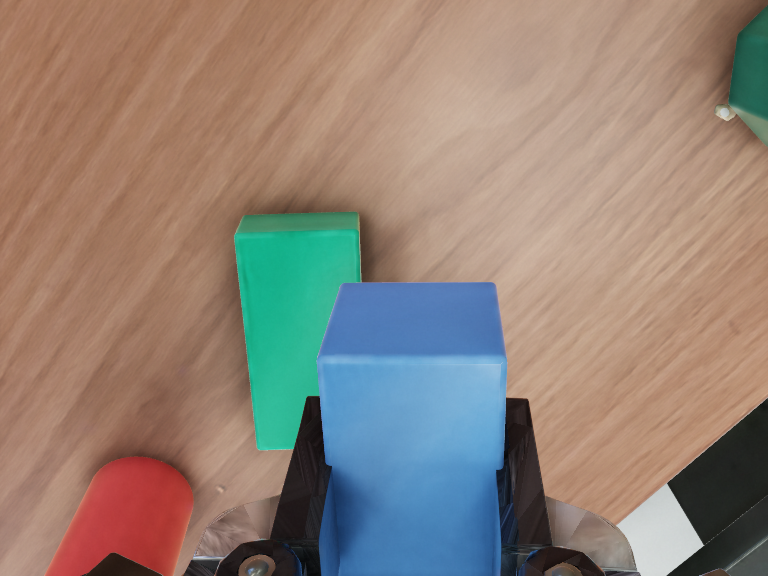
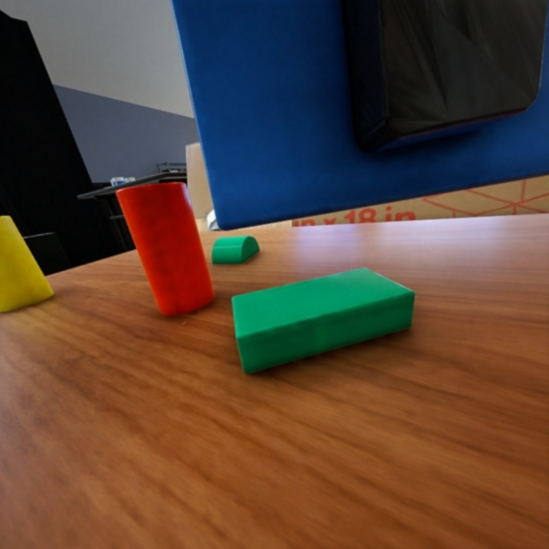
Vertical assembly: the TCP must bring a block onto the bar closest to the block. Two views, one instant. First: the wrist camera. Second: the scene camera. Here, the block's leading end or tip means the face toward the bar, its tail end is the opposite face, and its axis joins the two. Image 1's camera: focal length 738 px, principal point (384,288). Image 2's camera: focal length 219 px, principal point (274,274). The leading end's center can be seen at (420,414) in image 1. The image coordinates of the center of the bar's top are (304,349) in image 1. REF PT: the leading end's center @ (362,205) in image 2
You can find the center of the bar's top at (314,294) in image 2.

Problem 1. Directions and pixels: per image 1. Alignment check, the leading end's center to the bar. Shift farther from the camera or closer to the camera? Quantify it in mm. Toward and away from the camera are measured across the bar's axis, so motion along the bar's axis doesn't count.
farther, 2.9 mm

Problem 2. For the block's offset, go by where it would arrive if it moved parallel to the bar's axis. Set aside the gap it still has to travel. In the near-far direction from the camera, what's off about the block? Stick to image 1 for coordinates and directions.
It's too near the camera.

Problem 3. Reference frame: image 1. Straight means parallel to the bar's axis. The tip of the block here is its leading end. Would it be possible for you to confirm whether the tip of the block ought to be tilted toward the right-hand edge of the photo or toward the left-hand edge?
It ought to be tilted toward the left-hand edge.

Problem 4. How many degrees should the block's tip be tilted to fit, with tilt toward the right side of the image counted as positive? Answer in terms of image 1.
-6°

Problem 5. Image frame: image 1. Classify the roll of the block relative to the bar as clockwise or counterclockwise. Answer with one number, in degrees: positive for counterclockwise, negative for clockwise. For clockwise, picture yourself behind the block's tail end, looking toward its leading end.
+1

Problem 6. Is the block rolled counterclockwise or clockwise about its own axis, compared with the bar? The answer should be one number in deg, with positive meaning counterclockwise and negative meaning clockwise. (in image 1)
+1

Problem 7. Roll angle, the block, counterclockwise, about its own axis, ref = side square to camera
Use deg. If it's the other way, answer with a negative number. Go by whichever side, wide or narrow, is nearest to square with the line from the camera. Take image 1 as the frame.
+3
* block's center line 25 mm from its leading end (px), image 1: (415,497)
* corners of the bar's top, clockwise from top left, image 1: (230,233), (359,229), (367,448), (256,452)
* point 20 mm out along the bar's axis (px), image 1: (298,394)
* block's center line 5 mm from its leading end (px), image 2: (360,180)
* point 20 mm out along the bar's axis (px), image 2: (310,240)
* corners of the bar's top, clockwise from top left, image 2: (230,296), (364,266), (418,291), (234,338)
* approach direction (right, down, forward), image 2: [0.13, 0.92, 0.36]
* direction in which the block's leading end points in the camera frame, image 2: [0.16, 0.95, 0.26]
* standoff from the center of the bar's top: 31.9 mm
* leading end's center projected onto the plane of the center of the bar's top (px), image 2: (361,332)
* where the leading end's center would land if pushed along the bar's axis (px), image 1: (410,338)

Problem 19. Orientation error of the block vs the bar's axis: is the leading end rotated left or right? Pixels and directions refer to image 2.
right

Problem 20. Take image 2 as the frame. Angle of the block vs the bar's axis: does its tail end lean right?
no
